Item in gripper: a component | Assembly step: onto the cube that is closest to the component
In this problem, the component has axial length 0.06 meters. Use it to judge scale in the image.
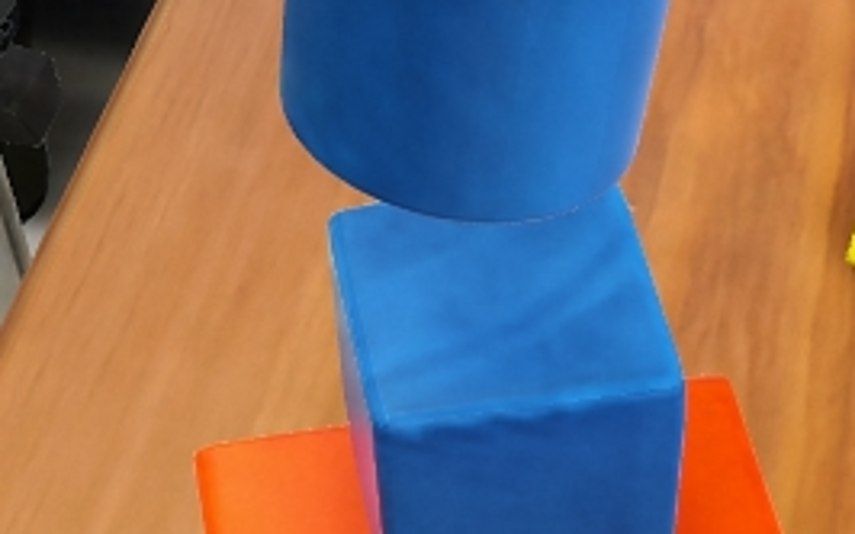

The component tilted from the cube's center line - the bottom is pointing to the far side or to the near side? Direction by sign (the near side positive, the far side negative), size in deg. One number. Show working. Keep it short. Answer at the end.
Bottom at (460, 115)
10 mm back along its center line: (474, 10)
If it were straight, that would be at (456, 13)
The difference has a component of 4.9 px to the far side
At about 7.93 px/mm, that's 4.9 / 7.93 = 0.6 mm
Its upper end leans asin(0.6 / 10) = 3° that way, so its bottom points to the near side
Answer: 3
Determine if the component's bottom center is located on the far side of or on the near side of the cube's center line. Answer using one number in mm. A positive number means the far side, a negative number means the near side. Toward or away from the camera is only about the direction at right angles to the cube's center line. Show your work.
Bottom at (460, 115), cube at (501, 290)
Gap along the axis ≈ 21.8 mm
Pushed straight on, it lands at (469, 305)
Its miss has a component of 14.4 px to the near side
Scale that way ≈ 7.62 px/mm
Offset = 14.4 / 7.62 = 1.9 mm
Answer: -1.9
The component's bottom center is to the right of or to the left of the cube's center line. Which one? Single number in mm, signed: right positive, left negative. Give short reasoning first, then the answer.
Bottom at (460, 115), cube at (501, 290)
Gap along the axis ≈ 21.8 mm
Pushed straight on, it lands at (469, 305)
Its miss has a component of 33.4 px left
Scale that way ≈ 10.72 px/mm
Offset = 33.4 / 10.72 = 3.1 mm
Answer: -3.1
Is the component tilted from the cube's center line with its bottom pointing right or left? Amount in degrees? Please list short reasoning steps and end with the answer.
Bottom at (460, 115)
10 mm back along its center line: (474, 10)
If it were straight, that would be at (456, 13)
The difference has a component of 18.1 px right
At about 12.49 px/mm, that's 18.1 / 12.49 = 1.4 mm
Its upper end leans asin(1.4 / 10) = 8° that way, so its bottom points left
Answer: 8 degrees left
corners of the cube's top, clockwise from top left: (321, 202), (619, 165), (692, 383), (371, 429)
